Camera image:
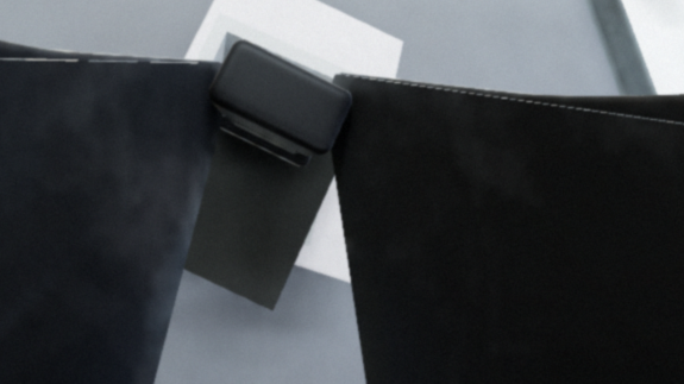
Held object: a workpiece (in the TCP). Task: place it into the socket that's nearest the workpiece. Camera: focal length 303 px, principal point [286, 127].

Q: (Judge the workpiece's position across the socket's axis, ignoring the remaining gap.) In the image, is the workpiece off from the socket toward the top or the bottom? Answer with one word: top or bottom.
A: bottom
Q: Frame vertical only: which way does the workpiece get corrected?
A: Toward the top
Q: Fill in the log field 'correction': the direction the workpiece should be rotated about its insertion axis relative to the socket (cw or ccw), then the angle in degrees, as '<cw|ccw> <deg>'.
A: ccw 6
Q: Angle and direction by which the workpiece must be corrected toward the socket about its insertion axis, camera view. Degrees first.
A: 6° counterclockwise
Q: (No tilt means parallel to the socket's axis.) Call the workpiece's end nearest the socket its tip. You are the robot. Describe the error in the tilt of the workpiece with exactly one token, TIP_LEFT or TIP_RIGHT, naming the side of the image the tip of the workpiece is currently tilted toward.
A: TIP_RIGHT
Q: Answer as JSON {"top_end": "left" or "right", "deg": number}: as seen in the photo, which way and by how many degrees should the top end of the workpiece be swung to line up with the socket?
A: {"top_end": "right", "deg": 10}
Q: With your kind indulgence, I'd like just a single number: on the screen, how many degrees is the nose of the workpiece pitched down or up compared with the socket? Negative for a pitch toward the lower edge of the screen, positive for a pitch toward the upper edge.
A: +10°
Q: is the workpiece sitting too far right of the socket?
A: no
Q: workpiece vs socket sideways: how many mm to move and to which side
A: 10 mm, right
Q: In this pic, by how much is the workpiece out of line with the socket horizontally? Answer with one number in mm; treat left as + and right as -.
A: +10 mm
